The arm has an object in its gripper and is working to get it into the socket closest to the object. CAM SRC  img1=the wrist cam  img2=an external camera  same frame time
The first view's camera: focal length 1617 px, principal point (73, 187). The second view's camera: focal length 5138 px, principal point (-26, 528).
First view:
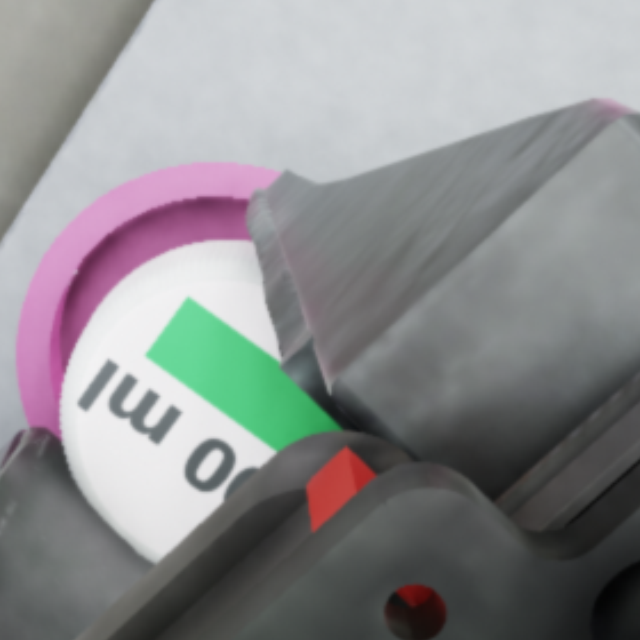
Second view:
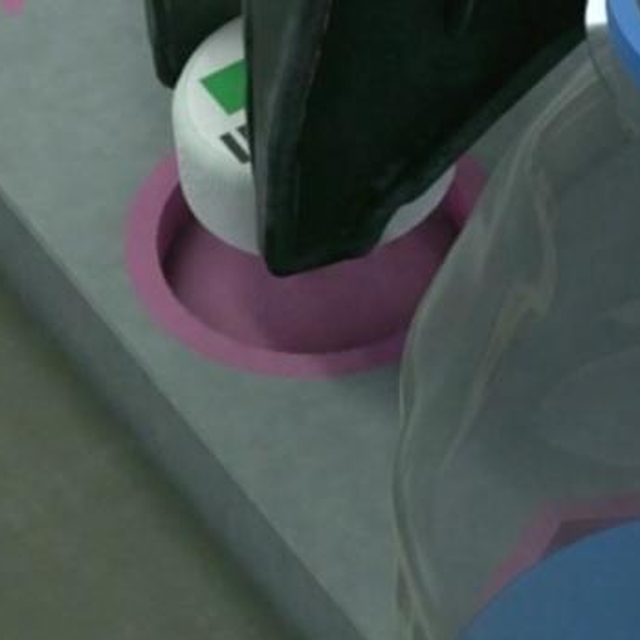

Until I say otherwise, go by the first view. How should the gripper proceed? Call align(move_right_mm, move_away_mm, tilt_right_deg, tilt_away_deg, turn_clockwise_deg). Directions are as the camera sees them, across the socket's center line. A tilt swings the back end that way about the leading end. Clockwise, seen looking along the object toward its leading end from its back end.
align(-2.1, 0.1, 1, 4, 0)

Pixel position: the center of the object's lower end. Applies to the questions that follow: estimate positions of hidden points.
(230, 397)

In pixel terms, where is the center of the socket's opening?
(217, 364)

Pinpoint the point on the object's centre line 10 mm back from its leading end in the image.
(224, 420)

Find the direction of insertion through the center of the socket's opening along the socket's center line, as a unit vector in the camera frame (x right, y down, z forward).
[0.15, -0.16, 0.98]

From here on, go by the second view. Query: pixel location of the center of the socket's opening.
(313, 235)

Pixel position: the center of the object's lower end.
(318, 159)

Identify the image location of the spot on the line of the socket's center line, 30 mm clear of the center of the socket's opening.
(302, 58)

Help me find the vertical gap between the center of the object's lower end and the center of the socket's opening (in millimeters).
11.2

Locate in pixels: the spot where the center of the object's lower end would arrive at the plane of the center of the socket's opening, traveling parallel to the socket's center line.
(322, 224)

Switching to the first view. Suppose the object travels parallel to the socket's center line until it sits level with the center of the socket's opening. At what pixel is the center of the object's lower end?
(235, 367)
